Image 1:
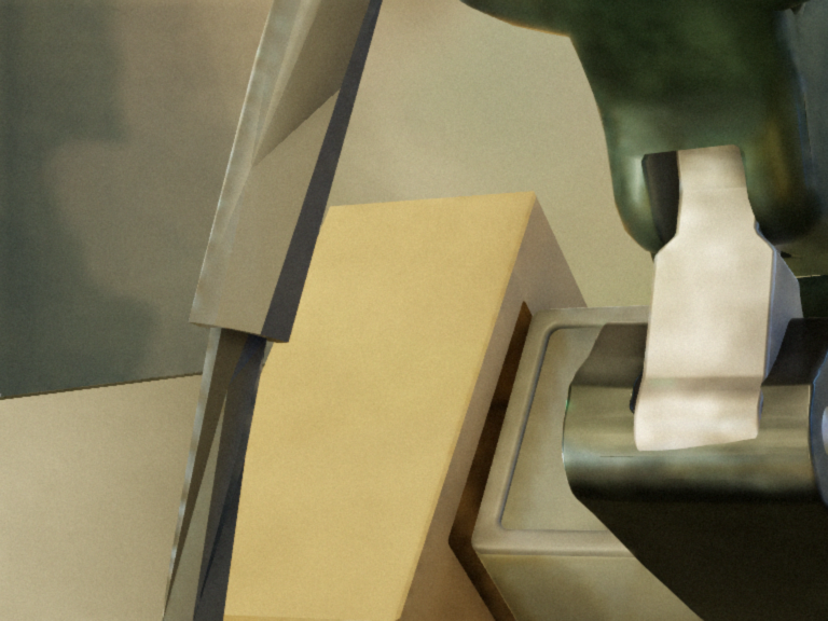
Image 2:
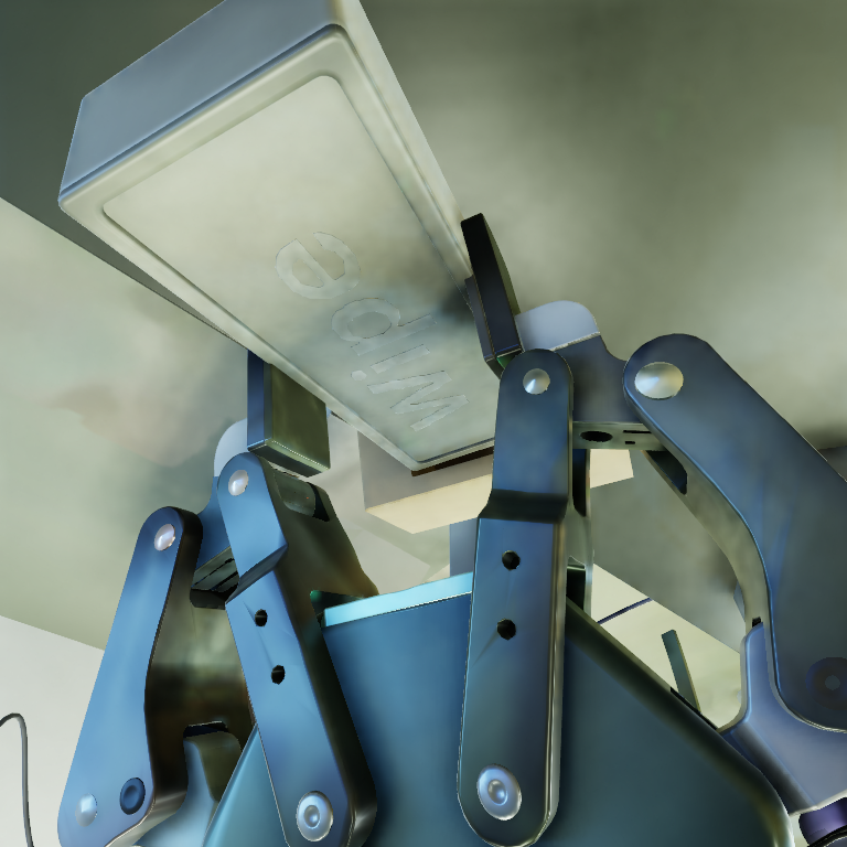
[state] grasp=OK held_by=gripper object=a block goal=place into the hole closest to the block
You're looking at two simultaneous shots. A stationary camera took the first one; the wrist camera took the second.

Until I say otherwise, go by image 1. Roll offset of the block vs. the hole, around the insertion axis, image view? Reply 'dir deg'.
ccw 2
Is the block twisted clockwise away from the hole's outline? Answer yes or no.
No
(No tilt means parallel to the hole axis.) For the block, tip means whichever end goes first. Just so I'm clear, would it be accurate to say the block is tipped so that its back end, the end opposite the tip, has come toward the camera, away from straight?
No
